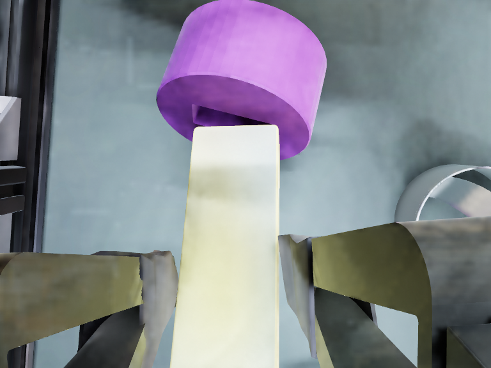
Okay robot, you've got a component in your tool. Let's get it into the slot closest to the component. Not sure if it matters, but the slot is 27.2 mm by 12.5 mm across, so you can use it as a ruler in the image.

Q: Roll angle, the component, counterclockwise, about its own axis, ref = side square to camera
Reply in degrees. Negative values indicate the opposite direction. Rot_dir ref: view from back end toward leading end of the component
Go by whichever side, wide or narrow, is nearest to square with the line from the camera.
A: 8
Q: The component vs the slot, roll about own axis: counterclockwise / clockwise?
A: Counterclockwise
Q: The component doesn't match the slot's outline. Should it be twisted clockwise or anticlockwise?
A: clockwise
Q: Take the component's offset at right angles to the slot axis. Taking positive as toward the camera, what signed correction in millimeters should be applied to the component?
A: -7.3 mm
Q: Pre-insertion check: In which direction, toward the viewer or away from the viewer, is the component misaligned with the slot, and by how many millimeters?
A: Toward the viewer, 7.3 mm
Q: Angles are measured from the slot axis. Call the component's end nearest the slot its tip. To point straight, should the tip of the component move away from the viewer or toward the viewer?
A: toward
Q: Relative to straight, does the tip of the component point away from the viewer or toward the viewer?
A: away
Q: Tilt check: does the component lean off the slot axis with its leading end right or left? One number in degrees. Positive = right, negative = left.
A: -11
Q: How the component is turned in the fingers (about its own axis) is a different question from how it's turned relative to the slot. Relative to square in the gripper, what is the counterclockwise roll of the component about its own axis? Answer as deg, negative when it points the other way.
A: 5
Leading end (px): (237, 134)
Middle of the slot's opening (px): (232, 124)
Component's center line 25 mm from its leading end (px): (233, 209)
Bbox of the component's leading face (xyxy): [193, 123, 279, 144]
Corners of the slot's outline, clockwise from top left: (191, 103), (274, 124), (270, 142), (193, 123)
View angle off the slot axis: 61°
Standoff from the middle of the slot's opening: 7.0 mm
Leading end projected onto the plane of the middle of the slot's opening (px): (243, 115)
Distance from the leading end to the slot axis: 7.7 mm
